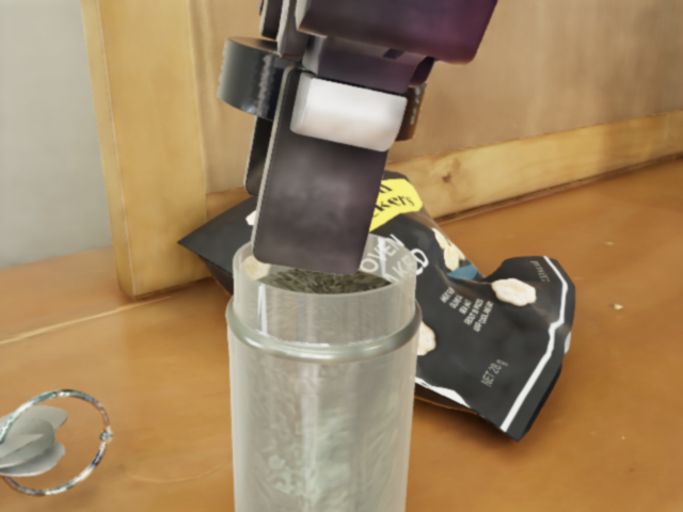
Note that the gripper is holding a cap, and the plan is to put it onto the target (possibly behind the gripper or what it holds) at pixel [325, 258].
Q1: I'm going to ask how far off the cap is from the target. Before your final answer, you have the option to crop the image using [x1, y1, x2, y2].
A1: [130, 0, 500, 370]
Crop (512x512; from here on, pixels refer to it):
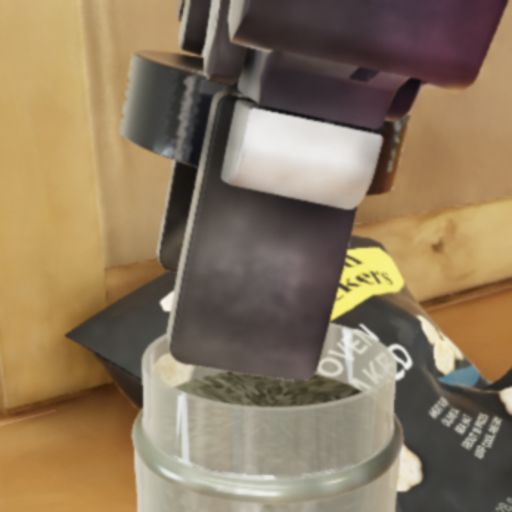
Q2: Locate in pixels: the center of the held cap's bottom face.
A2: [258, 158]
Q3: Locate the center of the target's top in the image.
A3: [269, 357]
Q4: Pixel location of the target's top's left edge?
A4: [141, 355]
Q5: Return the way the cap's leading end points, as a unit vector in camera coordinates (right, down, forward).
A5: [-0.21, 0.92, 0.33]
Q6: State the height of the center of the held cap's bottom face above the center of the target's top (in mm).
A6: 28.9 mm
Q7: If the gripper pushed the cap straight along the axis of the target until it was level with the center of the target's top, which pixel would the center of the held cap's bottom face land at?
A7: [255, 326]
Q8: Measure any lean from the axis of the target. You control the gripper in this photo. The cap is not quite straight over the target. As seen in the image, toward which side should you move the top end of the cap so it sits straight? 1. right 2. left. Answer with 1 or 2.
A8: 2
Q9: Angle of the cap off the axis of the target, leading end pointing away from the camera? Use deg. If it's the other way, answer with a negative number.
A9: -1
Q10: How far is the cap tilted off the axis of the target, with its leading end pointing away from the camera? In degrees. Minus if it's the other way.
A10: -1
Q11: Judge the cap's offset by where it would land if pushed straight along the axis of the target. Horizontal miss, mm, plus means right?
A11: -2.4 mm
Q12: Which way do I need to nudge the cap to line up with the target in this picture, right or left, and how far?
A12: Right, 2.4 mm
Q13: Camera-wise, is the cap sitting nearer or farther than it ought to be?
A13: farther
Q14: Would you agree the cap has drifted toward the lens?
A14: No
